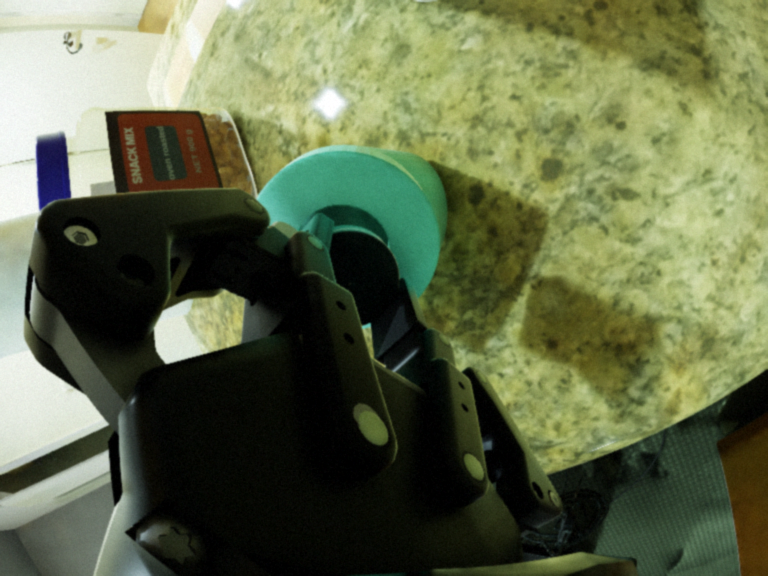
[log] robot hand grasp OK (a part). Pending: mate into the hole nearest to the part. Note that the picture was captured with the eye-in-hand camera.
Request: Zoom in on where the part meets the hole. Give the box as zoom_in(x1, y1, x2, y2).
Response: zoom_in(230, 160, 410, 340)
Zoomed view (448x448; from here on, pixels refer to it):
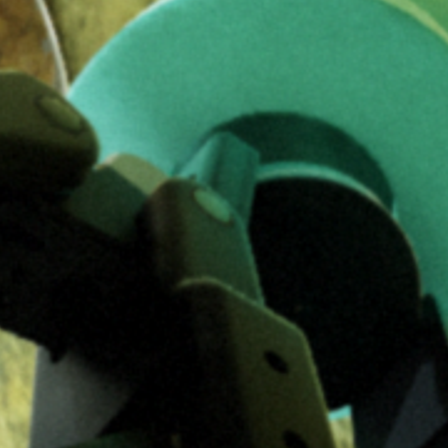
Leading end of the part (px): (288, 278)
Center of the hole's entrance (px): (277, 226)
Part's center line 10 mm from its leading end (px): (295, 297)
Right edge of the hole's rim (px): (395, 240)
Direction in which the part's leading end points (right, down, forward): [-0.20, -0.35, 0.92]
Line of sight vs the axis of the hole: 24.3°
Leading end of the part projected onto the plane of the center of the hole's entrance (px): (290, 259)
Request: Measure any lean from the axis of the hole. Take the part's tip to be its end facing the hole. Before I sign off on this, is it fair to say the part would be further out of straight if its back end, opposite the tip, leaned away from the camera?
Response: No
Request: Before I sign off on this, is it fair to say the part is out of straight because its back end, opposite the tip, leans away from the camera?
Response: No
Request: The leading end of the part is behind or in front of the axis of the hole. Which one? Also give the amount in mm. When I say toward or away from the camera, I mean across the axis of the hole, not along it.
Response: 6.1 mm behind
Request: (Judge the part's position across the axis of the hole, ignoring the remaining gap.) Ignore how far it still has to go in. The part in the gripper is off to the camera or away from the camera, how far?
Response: Away from the camera, 6.1 mm.
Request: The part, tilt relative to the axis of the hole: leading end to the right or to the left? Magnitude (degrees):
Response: 7.3° left
